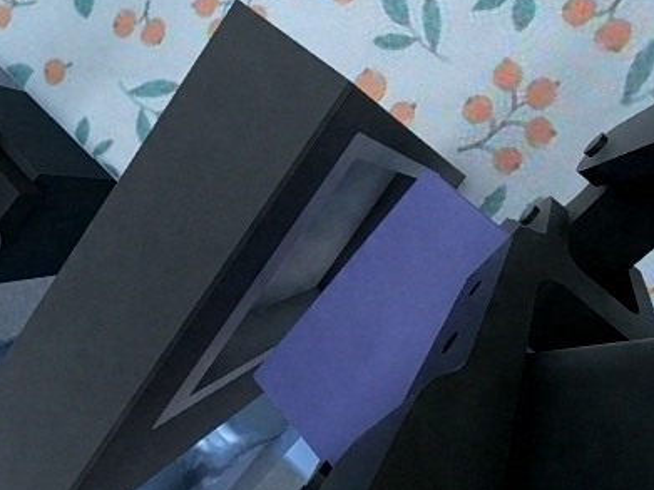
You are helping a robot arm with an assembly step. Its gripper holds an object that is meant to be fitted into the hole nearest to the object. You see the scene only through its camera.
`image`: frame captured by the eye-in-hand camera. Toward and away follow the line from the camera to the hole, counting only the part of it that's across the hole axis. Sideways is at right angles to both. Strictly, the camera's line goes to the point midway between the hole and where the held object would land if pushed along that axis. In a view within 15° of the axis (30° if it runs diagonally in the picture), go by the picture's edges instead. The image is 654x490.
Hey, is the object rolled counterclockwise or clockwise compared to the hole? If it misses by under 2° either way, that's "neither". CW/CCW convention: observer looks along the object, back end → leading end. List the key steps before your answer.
Across its leading end, its midline runs from (328, 339) to (453, 190)
Matched to the hole, that would run from (333, 336) to (451, 189)
So it's rolled about 5° clockwise
=> clockwise
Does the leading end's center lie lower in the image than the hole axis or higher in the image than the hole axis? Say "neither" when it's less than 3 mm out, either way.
higher
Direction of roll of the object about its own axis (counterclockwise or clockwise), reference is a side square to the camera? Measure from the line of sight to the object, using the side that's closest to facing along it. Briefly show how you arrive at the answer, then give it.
Across its leading end, its midline runs from (328, 339) to (453, 190)
Square to the camera, that would run from (313, 344) to (456, 198)
So it's rolled about 17° counterclockwise
=> counterclockwise
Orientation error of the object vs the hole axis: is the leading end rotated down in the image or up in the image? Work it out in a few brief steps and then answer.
Leading end at (391, 264)
20 mm back along its center line: (430, 302)
If it were straight, that would be at (433, 298)
The difference has a component of 5.1 px down in the image
At about 2.92 px/mm, that's 5.1 / 2.92 = 1.7 mm
Its back end leans asin(1.7 / 20) = 5° that way, so its leading end points up in the image
=> up
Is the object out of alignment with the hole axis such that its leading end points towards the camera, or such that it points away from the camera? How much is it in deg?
5° away
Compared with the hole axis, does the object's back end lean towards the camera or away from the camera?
towards
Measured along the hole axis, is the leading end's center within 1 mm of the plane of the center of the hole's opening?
no
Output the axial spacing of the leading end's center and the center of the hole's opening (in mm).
14.7
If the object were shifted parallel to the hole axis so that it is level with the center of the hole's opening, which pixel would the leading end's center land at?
(361, 240)
